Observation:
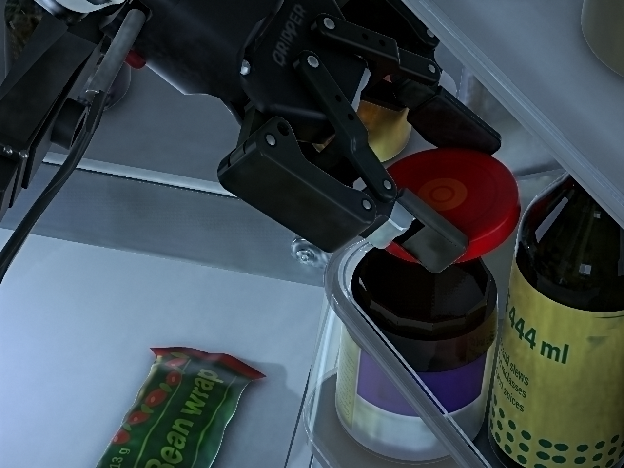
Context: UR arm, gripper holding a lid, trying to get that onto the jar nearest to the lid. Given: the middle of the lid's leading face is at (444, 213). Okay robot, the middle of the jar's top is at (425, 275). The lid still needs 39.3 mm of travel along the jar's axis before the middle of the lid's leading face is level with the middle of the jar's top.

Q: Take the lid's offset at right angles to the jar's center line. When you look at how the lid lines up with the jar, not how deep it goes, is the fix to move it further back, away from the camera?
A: Yes
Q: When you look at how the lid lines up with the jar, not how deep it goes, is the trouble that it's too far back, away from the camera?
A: No
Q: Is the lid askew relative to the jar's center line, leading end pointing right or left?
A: Right
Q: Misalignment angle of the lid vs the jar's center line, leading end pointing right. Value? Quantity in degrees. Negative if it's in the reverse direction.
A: 12
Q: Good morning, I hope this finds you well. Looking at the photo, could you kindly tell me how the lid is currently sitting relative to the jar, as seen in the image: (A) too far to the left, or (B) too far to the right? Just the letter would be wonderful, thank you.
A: B
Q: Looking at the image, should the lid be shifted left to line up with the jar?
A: Yes
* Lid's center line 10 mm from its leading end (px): (442, 196)
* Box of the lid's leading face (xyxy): [368, 165, 520, 265]
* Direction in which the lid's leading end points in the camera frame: [0.13, 0.74, 0.66]
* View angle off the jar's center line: 47°
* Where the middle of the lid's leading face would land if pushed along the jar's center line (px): (434, 281)
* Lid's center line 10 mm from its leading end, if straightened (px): (447, 196)
